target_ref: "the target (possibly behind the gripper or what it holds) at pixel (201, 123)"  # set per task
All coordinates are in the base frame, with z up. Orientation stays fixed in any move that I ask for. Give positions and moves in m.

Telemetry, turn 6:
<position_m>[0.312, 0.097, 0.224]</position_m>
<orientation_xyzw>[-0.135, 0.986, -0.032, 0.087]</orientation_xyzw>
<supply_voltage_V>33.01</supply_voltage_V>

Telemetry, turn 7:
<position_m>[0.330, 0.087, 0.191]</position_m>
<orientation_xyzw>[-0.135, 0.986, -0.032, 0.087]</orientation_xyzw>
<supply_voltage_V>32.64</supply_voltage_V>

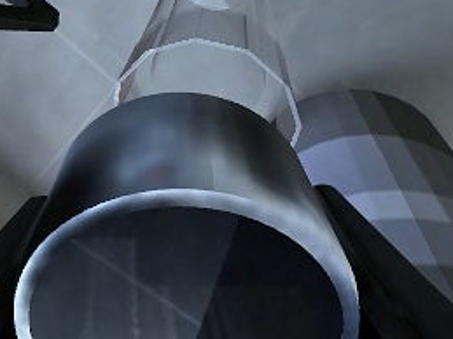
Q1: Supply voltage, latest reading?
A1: 32.64 V

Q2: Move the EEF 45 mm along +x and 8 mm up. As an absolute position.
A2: [0.375, 0.087, 0.199]

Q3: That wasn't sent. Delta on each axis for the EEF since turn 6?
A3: [0.018, -0.010, -0.033]

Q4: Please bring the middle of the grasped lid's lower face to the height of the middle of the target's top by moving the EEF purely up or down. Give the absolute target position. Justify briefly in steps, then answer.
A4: Now at [0.330, 0.087, 0.191]
Move by [0.000, 0.000, -0.025]
x: 0.330 + 0.000 = 0.330
y: 0.087 + 0.000 = 0.087
z: 0.191 - 0.025 = 0.166
Answer: [0.330, 0.087, 0.166]
